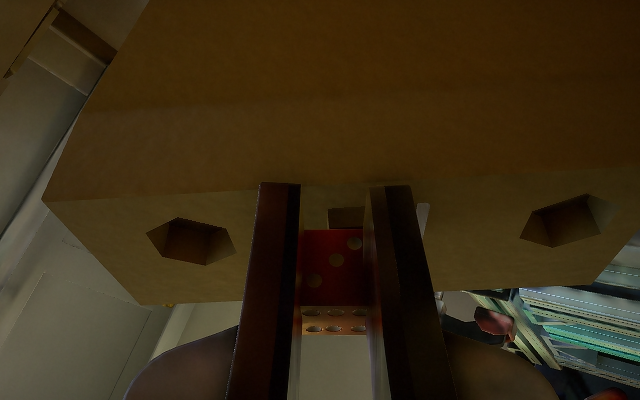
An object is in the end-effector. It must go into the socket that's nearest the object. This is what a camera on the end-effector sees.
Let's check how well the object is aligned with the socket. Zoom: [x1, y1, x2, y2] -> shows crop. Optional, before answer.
[190, 70, 520, 400]
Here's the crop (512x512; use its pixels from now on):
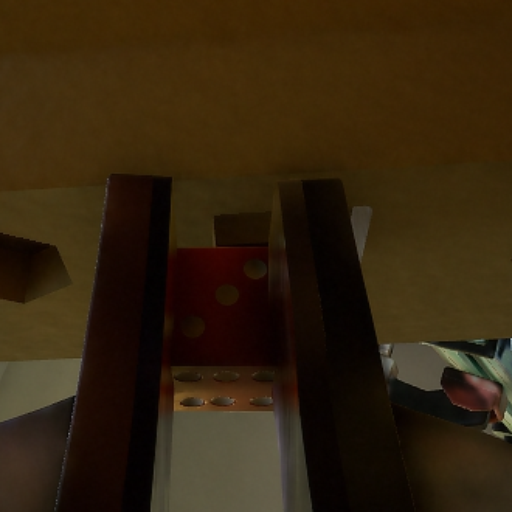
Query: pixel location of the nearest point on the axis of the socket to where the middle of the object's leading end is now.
(293, 304)
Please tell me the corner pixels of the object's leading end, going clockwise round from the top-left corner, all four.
(155, 244), (287, 243), (281, 304), (166, 304)
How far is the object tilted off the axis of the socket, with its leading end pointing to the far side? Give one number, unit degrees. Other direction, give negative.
0
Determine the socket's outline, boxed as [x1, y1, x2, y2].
[207, 205, 373, 293]
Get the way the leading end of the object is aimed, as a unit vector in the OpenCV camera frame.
[0.02, -0.80, 0.60]
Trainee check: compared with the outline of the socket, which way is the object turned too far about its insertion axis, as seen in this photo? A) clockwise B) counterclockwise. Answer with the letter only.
A
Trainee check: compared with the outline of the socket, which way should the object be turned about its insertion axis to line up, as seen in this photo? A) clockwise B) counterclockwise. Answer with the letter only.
B
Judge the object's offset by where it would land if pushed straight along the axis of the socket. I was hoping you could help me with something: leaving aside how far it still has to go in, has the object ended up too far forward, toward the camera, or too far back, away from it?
forward
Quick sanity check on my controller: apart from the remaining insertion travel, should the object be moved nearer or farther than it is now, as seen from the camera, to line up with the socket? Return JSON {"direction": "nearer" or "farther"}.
{"direction": "farther"}
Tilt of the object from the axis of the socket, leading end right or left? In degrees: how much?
2 deg right
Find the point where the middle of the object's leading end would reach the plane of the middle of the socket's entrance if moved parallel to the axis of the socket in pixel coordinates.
(220, 223)
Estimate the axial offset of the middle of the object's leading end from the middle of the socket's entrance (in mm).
7.9
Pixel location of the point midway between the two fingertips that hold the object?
(225, 243)
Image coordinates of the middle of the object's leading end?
(222, 276)
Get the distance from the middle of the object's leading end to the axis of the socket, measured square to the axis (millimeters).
11.9
